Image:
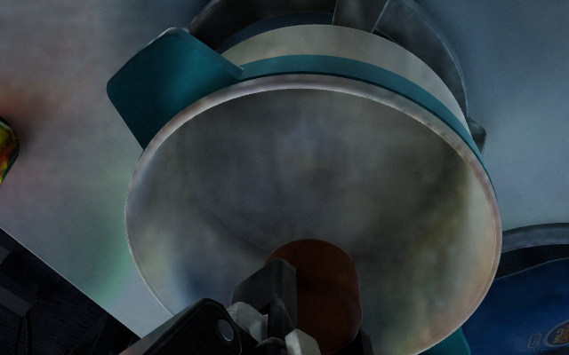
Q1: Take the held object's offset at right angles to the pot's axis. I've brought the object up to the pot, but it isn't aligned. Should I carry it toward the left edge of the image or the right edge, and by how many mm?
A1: The left edge, 1.5 mm
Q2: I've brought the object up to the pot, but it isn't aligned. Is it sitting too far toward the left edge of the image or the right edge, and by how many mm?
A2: The right edge, 1.5 mm
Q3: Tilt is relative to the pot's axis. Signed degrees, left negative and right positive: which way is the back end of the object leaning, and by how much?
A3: +4°
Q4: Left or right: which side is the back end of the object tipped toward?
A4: Right
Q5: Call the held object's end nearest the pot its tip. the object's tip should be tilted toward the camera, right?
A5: yes
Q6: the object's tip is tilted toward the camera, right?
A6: no
